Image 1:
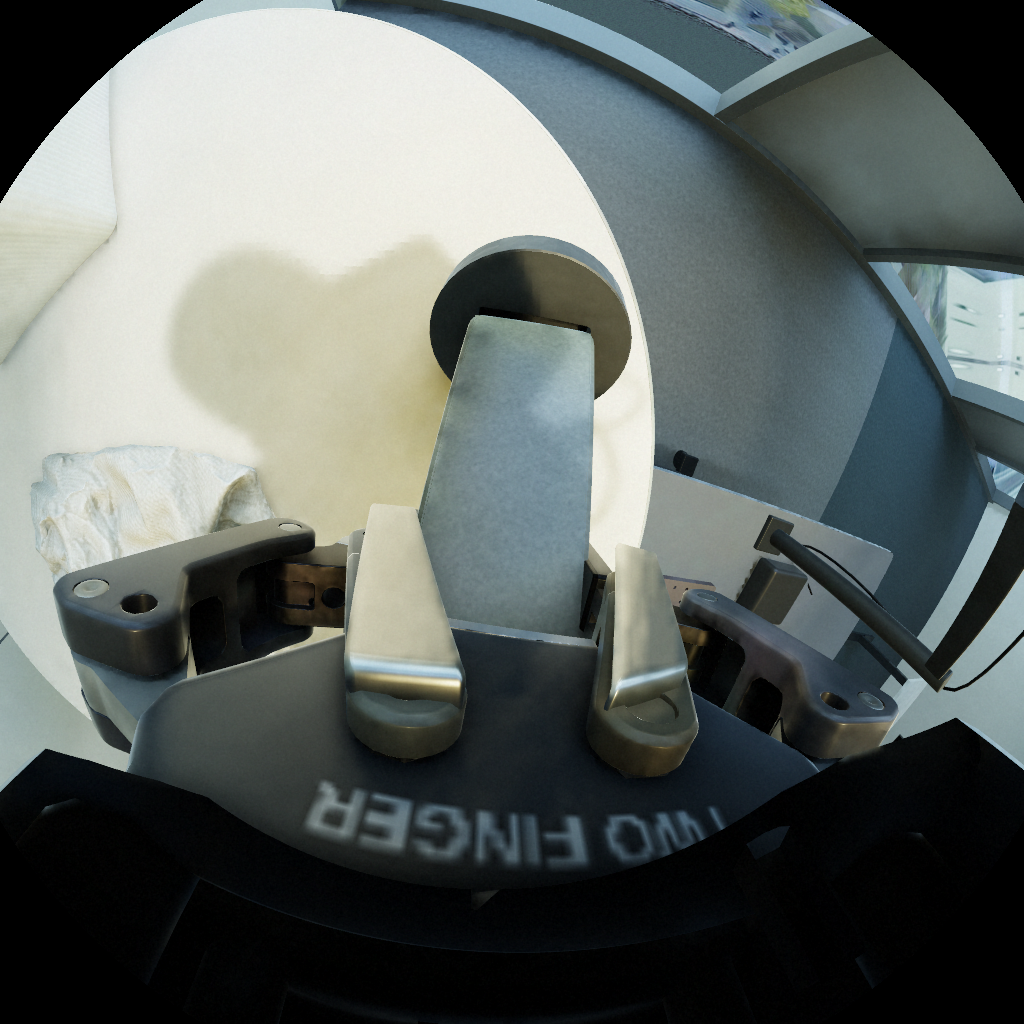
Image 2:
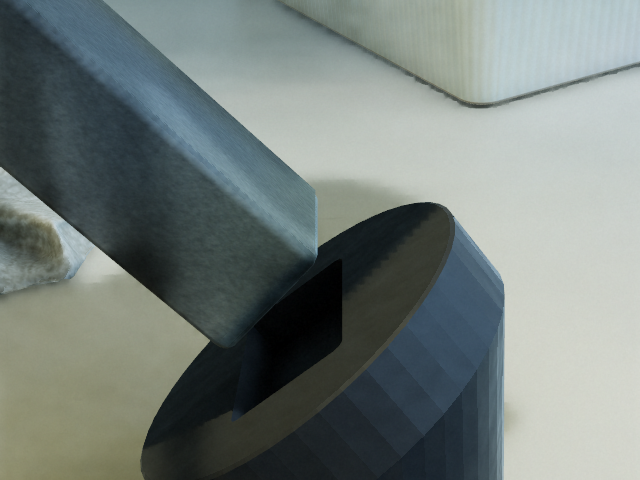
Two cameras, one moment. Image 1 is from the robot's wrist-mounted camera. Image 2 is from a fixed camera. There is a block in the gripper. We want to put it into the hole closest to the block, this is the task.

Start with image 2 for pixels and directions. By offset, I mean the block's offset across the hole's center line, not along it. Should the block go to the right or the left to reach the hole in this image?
The left

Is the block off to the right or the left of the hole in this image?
The right

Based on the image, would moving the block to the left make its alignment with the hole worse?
No

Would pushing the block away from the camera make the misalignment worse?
No

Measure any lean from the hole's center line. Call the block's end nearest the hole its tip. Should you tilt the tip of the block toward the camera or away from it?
away

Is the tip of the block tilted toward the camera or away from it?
toward

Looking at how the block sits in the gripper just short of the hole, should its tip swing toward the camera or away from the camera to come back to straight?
Its tip should swing 3° away from the camera.

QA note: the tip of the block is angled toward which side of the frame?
Right
